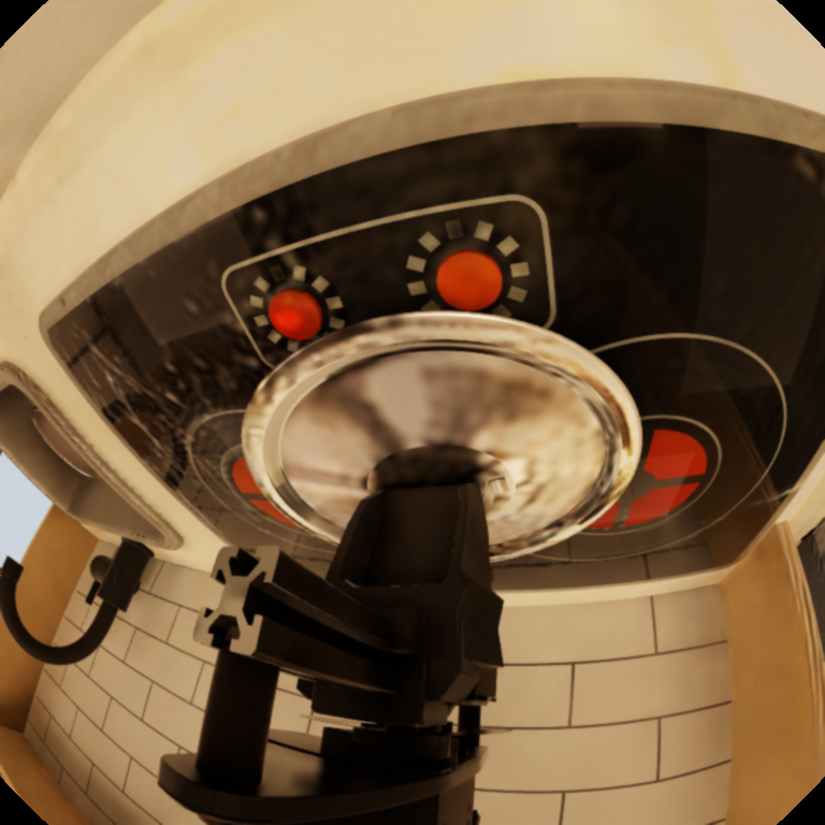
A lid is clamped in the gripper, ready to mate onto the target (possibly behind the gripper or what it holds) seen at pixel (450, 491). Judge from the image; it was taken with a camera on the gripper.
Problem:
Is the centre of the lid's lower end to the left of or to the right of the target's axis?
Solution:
left
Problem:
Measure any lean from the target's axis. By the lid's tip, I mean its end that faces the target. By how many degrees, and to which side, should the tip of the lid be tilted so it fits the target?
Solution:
5° to the right
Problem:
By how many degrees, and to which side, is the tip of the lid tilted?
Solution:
5° to the left
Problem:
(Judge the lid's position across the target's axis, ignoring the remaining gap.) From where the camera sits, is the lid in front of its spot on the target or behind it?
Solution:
in front
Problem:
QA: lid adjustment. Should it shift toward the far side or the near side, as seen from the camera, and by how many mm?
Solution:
Far side, 18.2 mm
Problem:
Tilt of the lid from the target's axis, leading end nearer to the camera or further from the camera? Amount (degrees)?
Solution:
nearer, 1 deg
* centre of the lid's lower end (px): [442, 481]
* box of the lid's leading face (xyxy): [273, 339, 612, 549]
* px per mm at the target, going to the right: 3.3
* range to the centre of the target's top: 11.7 cm
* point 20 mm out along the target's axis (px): [443, 550]
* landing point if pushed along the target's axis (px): [445, 452]
